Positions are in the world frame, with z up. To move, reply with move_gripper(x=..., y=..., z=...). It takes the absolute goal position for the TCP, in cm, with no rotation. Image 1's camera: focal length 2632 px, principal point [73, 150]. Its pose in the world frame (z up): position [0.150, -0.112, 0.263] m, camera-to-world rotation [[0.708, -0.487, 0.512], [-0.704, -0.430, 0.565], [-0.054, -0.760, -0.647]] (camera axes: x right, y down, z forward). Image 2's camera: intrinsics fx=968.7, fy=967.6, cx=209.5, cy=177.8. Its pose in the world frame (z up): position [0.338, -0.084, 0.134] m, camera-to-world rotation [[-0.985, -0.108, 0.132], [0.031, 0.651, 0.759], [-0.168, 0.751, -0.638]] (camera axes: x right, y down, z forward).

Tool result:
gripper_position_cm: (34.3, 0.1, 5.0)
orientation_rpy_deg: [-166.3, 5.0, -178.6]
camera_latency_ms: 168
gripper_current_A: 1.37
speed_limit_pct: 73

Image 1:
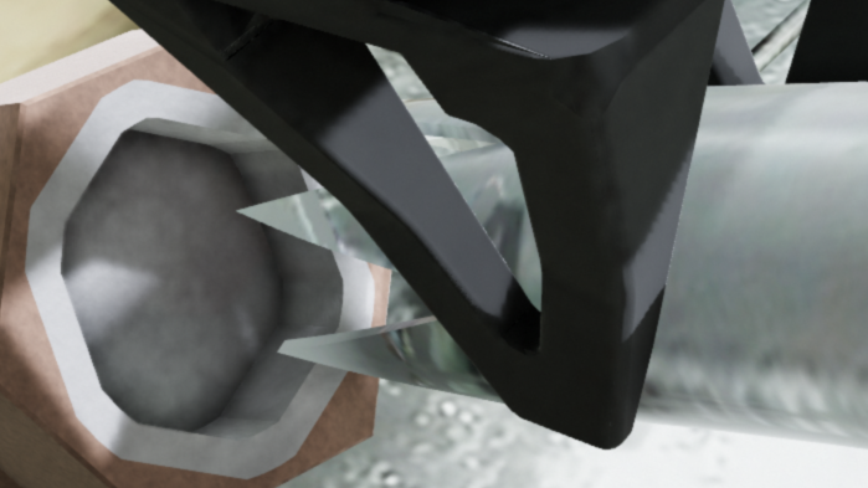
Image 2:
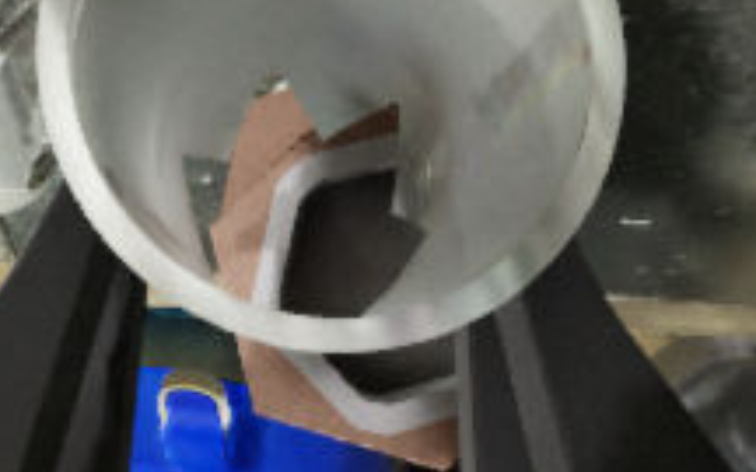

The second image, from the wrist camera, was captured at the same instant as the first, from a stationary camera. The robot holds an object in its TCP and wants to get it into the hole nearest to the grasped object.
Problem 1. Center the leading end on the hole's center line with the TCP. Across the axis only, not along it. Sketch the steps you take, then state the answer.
Now at (34.3, 0.1, 5.0)
Move by (-1.8, 0.4, 0.4)
x: 34.3 - 1.8 = 32.5
y: 0.1 + 0.4 = 0.5
z: 5.0 + 0.4 = 5.4
=> move_gripper(x=32.5, y=0.5, z=5.4)
